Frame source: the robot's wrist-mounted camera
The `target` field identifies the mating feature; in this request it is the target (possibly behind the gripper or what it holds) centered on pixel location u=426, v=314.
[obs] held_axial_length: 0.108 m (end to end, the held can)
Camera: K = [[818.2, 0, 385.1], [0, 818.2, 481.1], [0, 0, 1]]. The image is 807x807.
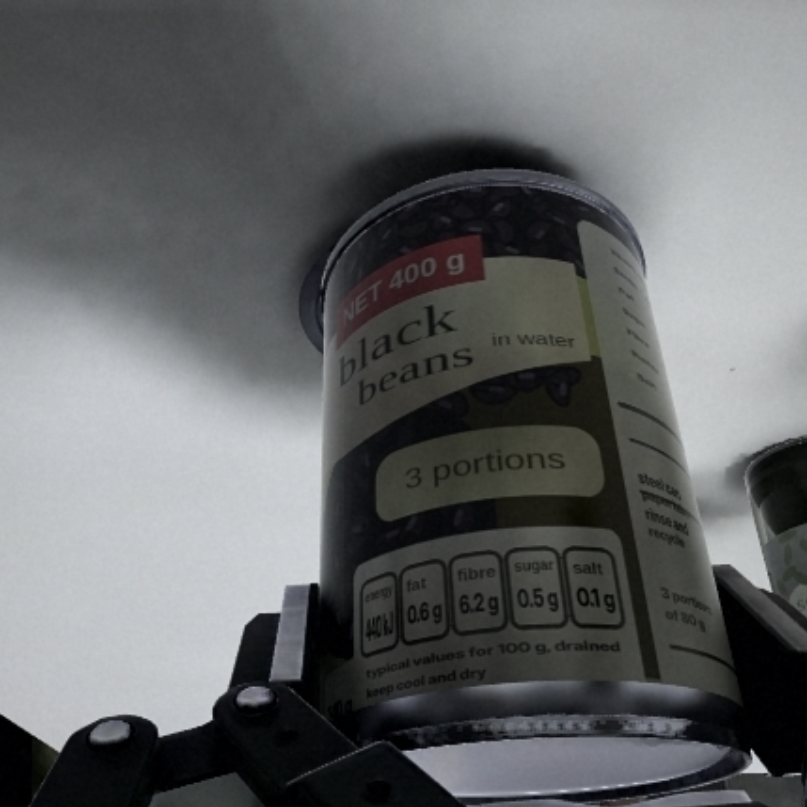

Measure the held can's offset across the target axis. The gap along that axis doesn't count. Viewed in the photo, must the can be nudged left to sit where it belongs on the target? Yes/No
Yes
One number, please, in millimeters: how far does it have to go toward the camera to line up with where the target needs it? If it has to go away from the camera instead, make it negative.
-18.6 mm
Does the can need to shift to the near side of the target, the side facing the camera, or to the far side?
far
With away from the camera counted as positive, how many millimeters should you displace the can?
18.6 mm
